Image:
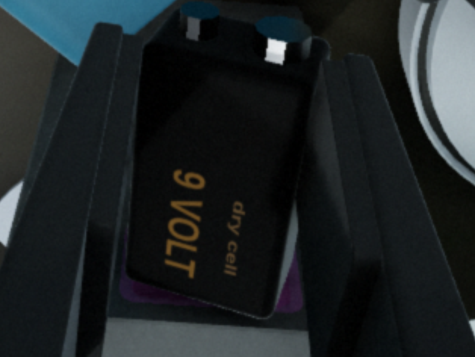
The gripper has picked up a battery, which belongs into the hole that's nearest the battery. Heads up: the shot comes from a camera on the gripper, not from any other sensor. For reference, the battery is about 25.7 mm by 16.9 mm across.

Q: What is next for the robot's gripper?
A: Turn the battery 18° anticlockwise, as seen from its tail end. Shift the battery 2.5 mm away from the viewer. Then guide it straight in.
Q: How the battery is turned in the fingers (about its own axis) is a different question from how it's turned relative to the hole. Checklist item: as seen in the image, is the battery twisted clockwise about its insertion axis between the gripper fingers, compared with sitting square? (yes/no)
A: Yes
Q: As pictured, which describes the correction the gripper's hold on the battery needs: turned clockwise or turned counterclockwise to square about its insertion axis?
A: It needs to be turned counterclockwise.
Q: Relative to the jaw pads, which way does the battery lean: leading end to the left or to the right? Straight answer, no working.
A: right
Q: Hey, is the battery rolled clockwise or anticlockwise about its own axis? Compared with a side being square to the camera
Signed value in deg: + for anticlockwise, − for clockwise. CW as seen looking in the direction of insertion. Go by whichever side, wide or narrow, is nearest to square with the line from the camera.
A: -12
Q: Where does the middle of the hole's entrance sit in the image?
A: (210, 265)
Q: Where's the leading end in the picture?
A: (208, 272)
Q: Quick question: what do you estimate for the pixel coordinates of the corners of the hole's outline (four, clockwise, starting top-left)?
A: (136, 226), (283, 237), (292, 307), (130, 296)
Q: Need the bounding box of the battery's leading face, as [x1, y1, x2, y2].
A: [121, 223, 292, 327]
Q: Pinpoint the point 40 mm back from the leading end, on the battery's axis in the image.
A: (235, 67)
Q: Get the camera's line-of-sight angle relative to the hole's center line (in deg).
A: 49°
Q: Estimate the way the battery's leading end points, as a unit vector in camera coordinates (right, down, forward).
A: [-0.09, 0.87, 0.48]
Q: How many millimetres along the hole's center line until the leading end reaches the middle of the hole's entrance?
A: 0.6 mm
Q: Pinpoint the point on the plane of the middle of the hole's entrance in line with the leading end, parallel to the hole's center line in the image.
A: (208, 274)
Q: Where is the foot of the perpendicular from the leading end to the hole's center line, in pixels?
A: (211, 262)
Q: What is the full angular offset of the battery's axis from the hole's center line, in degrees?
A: 0°
